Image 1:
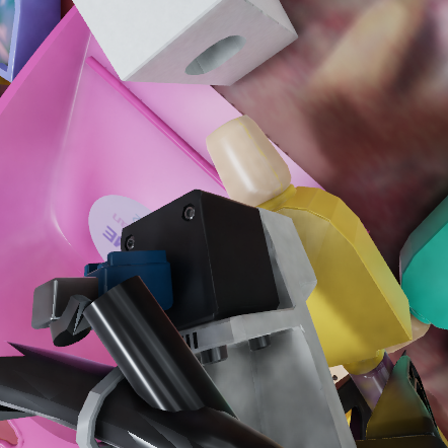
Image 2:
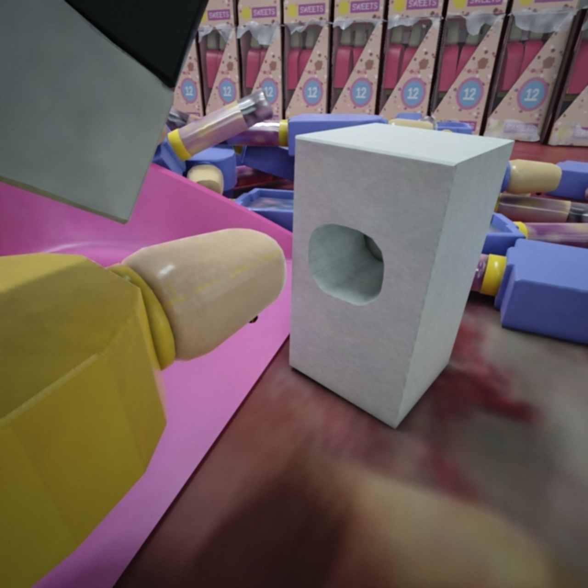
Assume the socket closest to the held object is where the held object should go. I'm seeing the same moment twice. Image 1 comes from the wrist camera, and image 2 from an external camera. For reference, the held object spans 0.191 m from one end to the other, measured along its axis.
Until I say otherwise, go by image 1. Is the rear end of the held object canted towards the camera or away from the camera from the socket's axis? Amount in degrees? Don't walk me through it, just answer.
away, 1°

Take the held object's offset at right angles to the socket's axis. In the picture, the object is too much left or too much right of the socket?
Too much left

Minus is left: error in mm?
-11.0 mm

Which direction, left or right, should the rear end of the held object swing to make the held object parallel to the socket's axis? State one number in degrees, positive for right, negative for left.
-1

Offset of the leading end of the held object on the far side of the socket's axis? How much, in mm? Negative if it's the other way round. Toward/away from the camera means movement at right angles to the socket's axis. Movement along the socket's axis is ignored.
-4.3

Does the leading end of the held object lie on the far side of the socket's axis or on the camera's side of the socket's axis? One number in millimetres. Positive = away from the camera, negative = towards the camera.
-4.3
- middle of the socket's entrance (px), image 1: [216, 56]
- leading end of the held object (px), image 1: [225, 124]
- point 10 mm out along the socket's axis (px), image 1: [228, 77]
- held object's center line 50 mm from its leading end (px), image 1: [285, 225]
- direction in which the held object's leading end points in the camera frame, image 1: [-0.50, -0.85, -0.14]
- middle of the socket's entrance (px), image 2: [343, 264]
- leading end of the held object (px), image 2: [262, 259]
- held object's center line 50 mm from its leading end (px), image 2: [71, 350]
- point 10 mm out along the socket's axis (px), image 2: [323, 275]
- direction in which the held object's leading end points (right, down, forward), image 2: [0.66, -0.39, 0.65]
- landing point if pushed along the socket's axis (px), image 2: [323, 232]
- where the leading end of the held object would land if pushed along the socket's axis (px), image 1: [191, 66]

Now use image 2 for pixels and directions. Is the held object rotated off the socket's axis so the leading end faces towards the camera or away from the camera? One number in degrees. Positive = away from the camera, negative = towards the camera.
-1
